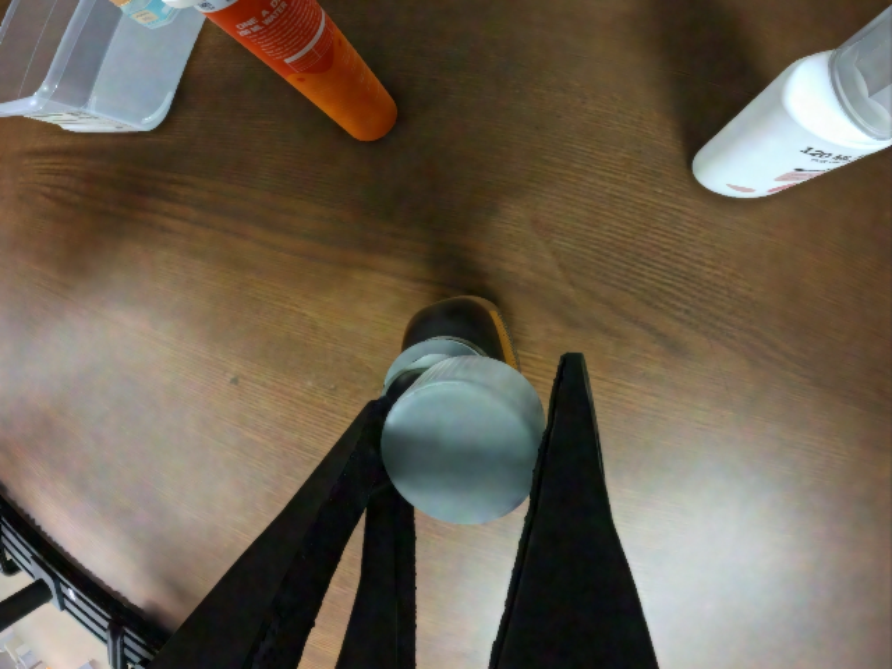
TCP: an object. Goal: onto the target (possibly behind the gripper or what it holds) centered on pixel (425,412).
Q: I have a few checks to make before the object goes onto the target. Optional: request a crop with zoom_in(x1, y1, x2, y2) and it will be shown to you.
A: zoom_in(230, 300, 580, 650)
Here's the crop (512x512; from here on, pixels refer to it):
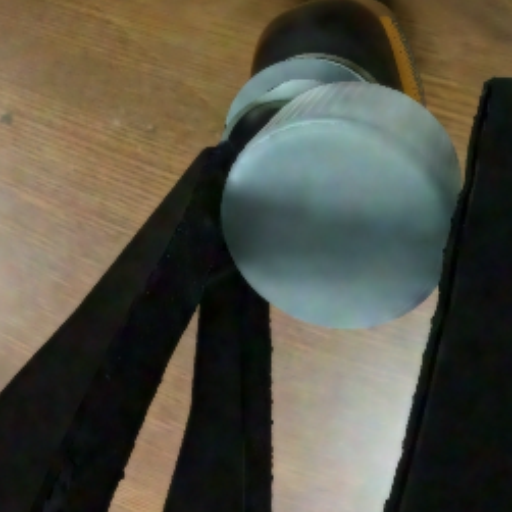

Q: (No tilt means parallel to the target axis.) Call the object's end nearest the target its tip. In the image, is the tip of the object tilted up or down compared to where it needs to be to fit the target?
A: up

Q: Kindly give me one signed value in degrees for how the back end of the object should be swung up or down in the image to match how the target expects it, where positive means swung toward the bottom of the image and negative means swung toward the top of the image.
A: -7°

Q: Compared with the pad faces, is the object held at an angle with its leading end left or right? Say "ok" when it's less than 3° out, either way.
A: ok

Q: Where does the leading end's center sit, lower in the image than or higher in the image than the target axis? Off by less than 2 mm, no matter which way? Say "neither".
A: neither

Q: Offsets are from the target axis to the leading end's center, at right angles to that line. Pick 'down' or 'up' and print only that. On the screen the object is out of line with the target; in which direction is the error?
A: down
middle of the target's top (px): x=286, y=165
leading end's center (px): x=356, y=182
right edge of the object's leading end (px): x=462, y=188
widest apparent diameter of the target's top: 146 px
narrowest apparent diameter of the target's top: 136 px
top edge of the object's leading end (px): x=355, y=80
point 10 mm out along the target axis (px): x=270, y=183
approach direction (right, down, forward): [0.18, -0.08, 0.98]
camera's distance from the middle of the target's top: 10.2 cm
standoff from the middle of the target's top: 4 mm
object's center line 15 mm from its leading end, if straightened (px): x=341, y=215
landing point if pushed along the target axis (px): x=360, y=174
